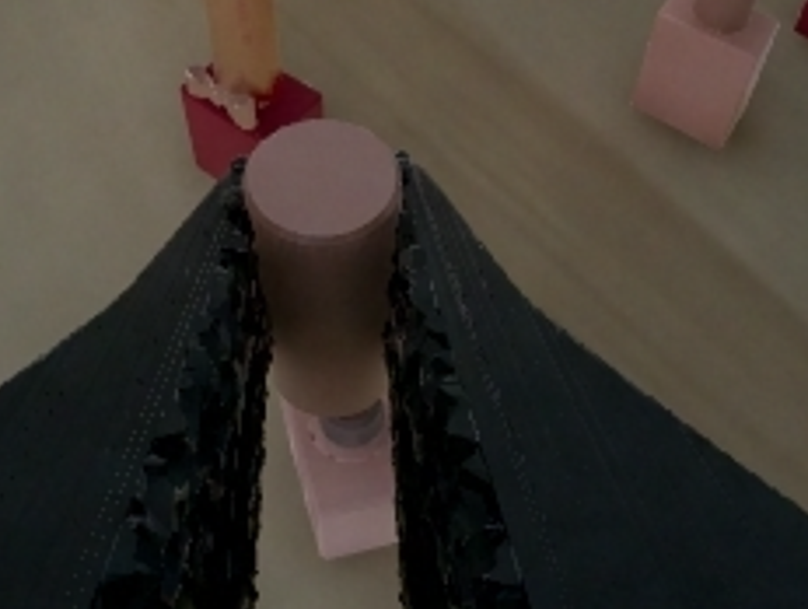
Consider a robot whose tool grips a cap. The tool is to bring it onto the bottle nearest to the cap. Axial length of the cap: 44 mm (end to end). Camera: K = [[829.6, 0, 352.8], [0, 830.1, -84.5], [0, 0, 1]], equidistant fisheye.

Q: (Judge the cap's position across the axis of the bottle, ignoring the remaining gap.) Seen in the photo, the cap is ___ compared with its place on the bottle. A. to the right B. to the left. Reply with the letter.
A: B
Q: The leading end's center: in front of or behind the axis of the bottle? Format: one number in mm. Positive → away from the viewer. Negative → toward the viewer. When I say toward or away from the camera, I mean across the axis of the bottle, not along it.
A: -4
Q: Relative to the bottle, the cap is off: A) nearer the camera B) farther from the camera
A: A
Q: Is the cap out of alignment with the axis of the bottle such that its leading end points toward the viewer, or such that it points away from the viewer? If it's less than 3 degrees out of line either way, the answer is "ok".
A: ok
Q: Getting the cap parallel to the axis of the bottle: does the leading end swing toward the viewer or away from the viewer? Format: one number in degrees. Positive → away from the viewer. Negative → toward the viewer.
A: -1.2
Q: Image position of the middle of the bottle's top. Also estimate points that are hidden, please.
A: (351, 403)
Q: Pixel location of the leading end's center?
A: (331, 360)
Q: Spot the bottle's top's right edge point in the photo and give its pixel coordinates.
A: (382, 401)
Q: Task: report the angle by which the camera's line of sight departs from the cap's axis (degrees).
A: 24.0 degrees
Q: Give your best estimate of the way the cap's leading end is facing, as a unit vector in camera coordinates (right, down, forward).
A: [0.00, 0.82, 0.58]
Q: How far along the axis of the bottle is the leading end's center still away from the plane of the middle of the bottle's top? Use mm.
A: 27 mm
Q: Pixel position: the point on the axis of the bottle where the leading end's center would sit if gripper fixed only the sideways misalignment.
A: (349, 333)
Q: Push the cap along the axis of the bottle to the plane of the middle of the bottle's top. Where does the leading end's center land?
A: (336, 426)
